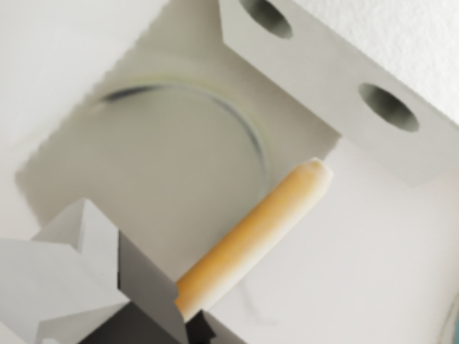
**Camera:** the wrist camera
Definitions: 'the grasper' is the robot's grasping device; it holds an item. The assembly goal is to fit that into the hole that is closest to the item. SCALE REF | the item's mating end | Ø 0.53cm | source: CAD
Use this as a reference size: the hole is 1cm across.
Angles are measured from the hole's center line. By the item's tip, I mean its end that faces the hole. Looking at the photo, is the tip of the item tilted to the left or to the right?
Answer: To the right.
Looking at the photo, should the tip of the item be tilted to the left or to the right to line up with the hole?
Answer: To the left.
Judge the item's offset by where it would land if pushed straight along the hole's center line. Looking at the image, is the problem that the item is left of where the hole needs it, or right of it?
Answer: It's left of it.
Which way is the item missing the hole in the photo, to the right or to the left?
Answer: It's missing it to the left.
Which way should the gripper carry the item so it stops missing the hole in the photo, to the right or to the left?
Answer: It should carry it to the right.
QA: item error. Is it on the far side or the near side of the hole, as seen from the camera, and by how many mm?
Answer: Near side, 2 mm
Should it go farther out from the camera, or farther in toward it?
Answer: Farther out from the camera, 2 mm.
